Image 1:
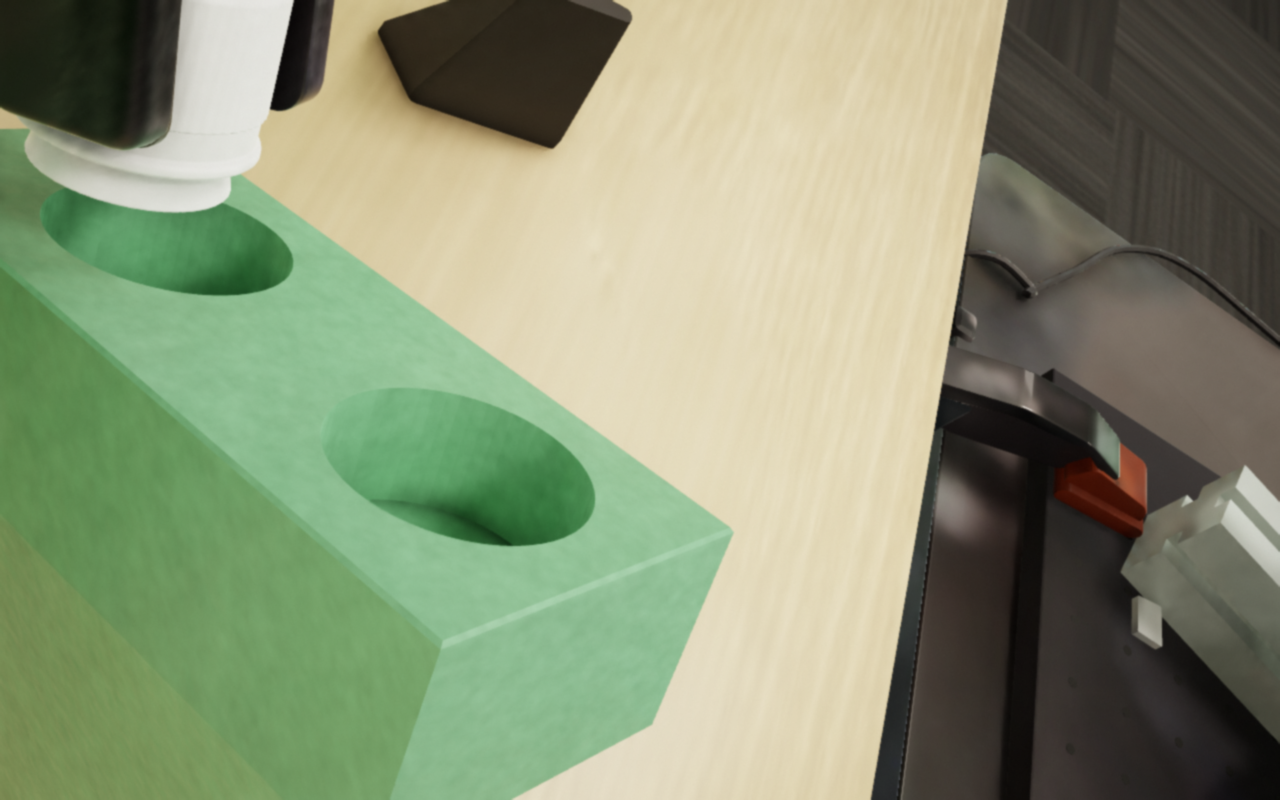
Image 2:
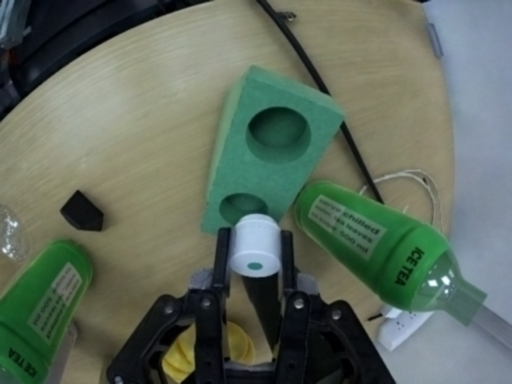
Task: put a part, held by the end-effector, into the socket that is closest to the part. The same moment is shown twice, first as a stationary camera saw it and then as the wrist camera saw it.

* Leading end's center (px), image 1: (129, 167)
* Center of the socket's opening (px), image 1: (170, 235)
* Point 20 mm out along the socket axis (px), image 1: (199, 100)
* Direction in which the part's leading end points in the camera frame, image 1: [-0.32, 0.85, 0.42]
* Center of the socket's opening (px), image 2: (243, 211)
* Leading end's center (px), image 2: (257, 227)
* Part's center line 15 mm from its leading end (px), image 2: (256, 246)
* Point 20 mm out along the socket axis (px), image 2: (240, 235)
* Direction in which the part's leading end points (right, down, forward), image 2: [0.05, -0.66, 0.75]
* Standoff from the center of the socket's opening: 11.3 mm
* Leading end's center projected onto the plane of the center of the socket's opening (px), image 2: (258, 214)
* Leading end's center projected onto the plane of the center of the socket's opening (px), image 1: (114, 246)

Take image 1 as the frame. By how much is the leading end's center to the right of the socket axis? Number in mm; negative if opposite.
-6.7

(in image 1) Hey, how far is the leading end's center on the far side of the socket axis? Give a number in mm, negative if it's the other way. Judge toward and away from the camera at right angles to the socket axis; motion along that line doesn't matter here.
-7.2

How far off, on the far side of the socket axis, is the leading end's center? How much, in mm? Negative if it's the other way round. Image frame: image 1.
-7.2
